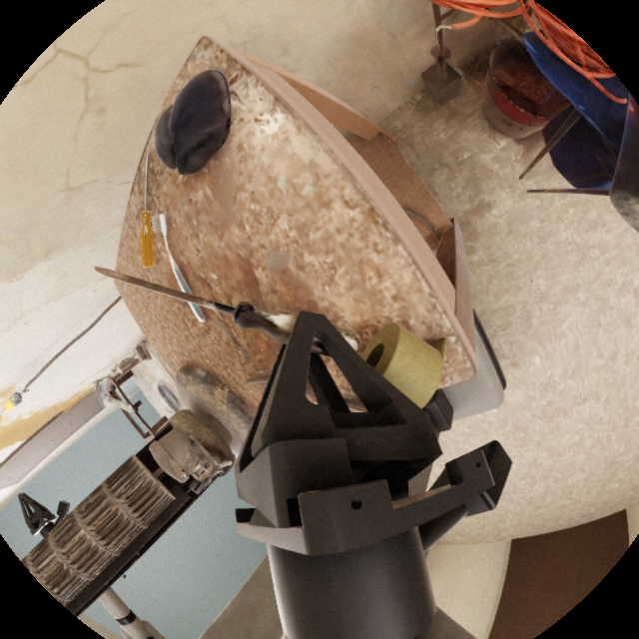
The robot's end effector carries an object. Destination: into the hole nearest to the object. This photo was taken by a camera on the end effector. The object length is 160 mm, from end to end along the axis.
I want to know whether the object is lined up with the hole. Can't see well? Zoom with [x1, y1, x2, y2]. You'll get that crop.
[240, 240, 450, 450]
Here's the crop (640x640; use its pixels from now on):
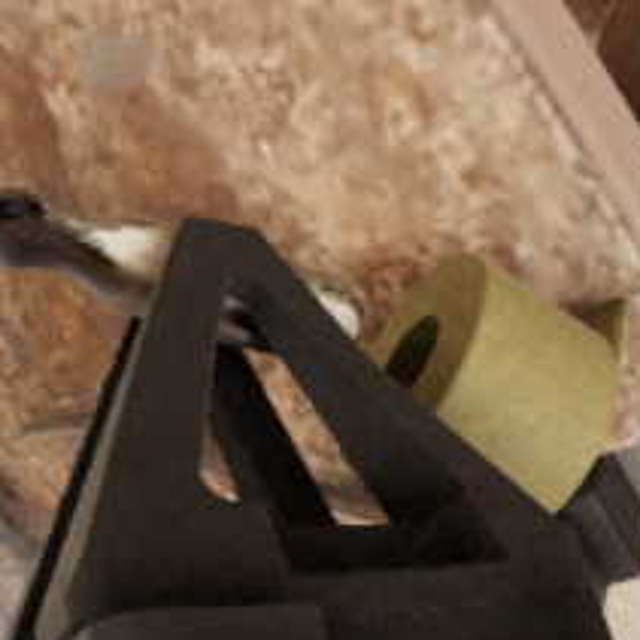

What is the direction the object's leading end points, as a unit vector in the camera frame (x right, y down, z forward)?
[0.93, 0.28, 0.25]

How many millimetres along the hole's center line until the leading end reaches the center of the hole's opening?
11.4 mm

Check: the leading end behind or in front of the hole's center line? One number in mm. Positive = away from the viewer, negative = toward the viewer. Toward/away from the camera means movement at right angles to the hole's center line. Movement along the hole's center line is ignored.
4.3

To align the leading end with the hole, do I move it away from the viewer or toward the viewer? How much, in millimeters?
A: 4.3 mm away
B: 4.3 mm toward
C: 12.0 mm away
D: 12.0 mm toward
B

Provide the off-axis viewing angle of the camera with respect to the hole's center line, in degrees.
70°

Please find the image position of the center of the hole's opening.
(407, 360)

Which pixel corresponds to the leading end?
(351, 327)

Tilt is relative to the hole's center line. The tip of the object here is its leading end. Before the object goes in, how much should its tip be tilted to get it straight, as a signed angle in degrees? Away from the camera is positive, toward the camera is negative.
-8°

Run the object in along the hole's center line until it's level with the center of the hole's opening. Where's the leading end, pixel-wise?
(400, 355)

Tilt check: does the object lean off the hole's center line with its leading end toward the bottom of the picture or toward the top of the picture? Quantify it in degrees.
Up, 13°

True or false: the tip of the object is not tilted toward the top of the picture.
False

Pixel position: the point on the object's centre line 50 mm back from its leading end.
(93, 252)

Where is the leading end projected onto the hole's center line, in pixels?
(357, 330)

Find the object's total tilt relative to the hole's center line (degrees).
16°
